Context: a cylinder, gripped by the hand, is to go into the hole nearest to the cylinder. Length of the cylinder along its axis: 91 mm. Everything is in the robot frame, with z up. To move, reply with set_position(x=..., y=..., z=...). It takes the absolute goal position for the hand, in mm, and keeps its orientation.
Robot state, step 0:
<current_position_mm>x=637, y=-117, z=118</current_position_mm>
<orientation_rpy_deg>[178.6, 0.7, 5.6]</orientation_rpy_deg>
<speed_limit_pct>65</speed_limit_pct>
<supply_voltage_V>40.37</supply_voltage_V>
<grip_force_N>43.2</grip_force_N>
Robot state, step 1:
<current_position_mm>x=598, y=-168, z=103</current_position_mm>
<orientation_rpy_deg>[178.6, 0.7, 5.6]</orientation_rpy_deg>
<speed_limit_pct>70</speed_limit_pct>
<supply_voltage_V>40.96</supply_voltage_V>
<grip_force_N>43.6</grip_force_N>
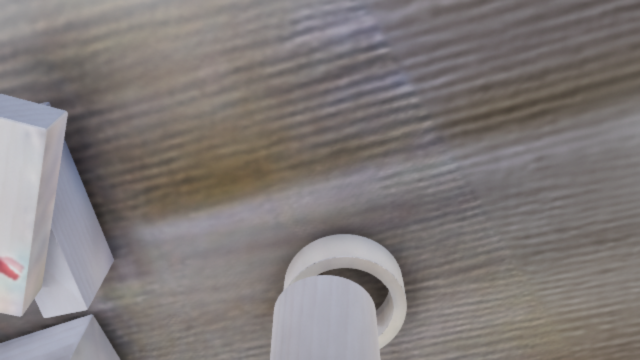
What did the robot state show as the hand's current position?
x=598, y=-168, z=103
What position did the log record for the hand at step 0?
x=637, y=-117, z=118
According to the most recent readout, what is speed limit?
70%
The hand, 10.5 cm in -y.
set_position(x=598, y=-273, z=103)
